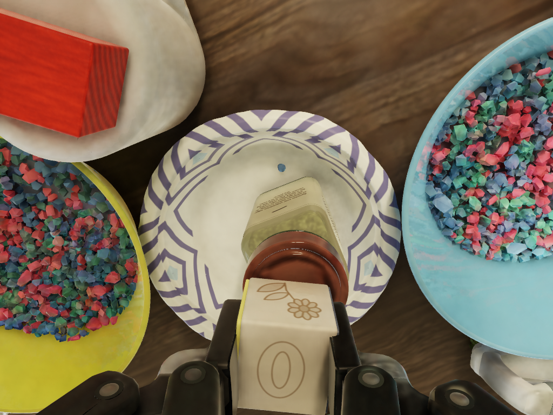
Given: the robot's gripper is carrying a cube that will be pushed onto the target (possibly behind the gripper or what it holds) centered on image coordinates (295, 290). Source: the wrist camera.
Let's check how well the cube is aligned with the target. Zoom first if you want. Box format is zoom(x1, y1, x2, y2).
zoom(210, 200, 420, 410)
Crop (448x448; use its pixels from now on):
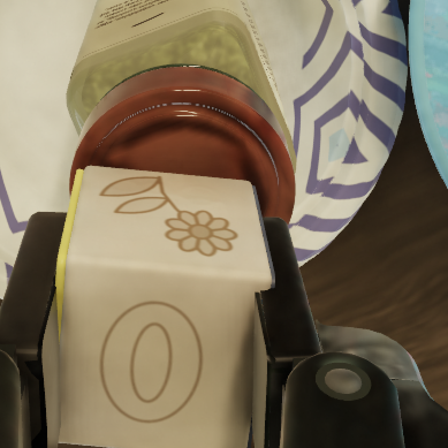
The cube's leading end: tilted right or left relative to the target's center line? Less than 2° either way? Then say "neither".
neither
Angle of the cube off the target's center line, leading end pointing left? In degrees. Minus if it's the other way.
1
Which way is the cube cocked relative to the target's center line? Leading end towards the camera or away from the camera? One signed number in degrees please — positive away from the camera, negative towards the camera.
2
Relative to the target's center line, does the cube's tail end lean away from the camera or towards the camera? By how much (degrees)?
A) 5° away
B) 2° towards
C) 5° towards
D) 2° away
B
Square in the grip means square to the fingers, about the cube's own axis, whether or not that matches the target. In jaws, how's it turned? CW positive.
+5°
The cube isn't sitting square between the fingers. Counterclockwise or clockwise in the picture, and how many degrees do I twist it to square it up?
Counterclockwise, 5°
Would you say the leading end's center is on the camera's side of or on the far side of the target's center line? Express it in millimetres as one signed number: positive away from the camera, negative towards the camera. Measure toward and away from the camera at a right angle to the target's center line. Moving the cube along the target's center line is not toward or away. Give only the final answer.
-0.2
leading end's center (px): (157,251)
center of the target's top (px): (181,193)
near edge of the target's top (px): (183,87)
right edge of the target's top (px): (296,195)
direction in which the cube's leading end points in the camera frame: [0.02, -0.26, 0.97]
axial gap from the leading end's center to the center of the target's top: 20.6 mm
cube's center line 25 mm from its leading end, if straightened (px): (154,346)
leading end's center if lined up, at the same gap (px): (182,252)
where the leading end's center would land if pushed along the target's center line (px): (159,192)
